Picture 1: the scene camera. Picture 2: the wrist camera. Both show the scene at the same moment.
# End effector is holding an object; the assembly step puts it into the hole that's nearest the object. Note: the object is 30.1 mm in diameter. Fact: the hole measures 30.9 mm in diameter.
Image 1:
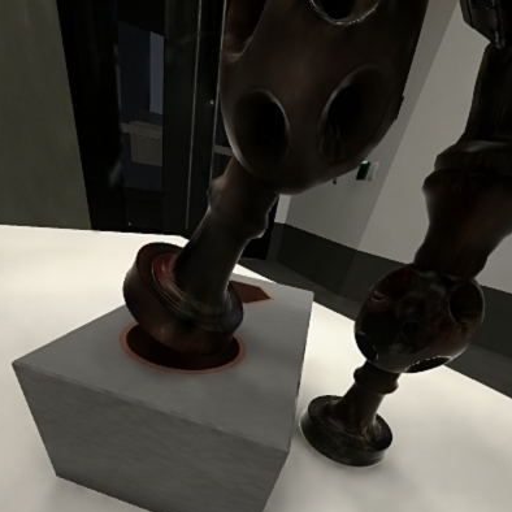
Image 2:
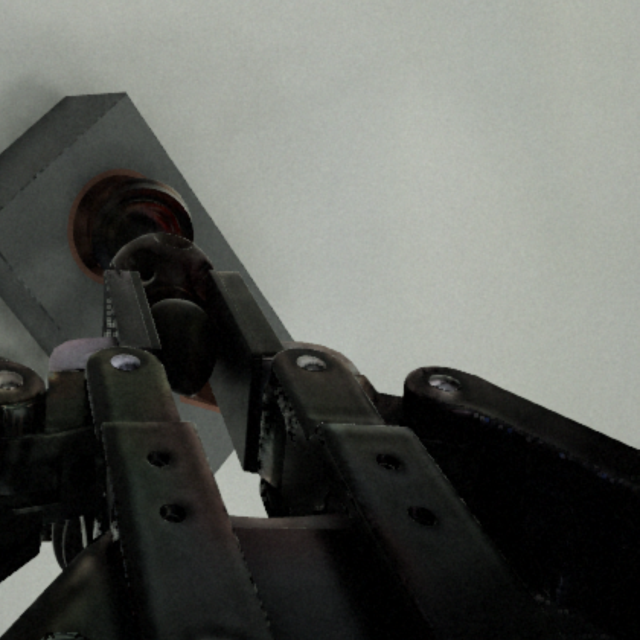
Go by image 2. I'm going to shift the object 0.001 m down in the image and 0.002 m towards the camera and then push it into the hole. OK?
Not yet. Tilt the object's rear end 16° up in the image and 22° away from the camera, pivoting on its leading end. Then make that move, and guide it straight in.
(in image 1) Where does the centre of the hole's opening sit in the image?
(184, 340)
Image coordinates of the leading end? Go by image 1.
(180, 312)
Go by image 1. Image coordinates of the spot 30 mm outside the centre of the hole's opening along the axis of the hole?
(193, 205)
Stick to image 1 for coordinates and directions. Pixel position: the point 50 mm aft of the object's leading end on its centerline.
(331, 36)
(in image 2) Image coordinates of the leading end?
(138, 227)
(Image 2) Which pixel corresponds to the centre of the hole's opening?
(119, 227)
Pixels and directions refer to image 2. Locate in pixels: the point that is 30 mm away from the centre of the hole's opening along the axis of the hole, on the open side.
(179, 240)
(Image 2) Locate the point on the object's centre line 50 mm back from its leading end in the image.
(166, 297)
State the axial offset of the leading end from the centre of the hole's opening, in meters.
0.007 m
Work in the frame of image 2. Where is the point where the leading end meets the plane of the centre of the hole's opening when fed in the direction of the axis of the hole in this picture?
(125, 224)
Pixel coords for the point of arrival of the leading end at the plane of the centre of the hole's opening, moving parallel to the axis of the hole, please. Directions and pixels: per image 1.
(179, 336)
